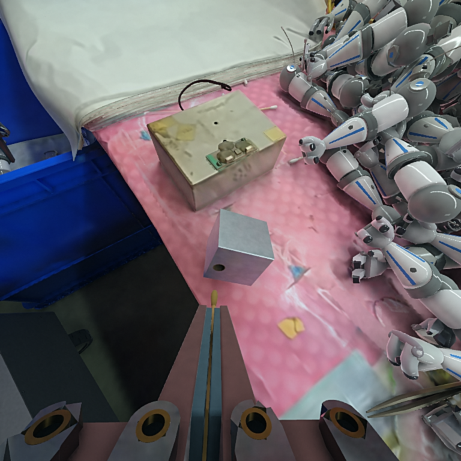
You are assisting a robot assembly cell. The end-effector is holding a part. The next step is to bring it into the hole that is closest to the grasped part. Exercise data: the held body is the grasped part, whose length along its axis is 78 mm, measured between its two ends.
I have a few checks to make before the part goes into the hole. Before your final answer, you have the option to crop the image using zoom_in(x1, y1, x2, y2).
zoom_in(170, 230, 270, 330)
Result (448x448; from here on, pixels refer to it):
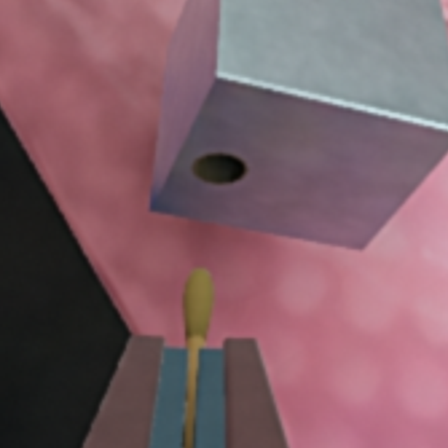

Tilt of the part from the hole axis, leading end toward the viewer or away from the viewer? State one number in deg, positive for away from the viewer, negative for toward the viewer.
+16

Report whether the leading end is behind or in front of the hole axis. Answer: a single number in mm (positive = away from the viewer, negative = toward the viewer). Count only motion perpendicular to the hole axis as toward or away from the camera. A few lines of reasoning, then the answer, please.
Leading end at [200, 271], hole at [220, 169]
Gap along the axis ≈ 15.7 mm
Pushed straight in, it lands at [205, 187]
Its miss has a component of 18.8 px away from the viewer
Scale that way ≈ 3.32 px/mm
Offset = 18.8 / 3.32 = 5.7 mm
Answer: +5.7

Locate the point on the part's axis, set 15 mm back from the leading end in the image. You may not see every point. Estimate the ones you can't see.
[195, 351]

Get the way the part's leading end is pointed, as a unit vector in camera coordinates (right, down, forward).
[-0.02, -0.48, 0.88]

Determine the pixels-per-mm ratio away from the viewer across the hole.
3.4

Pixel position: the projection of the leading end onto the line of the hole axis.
[216, 254]

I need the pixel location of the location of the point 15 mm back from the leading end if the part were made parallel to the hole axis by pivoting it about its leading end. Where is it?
[194, 366]
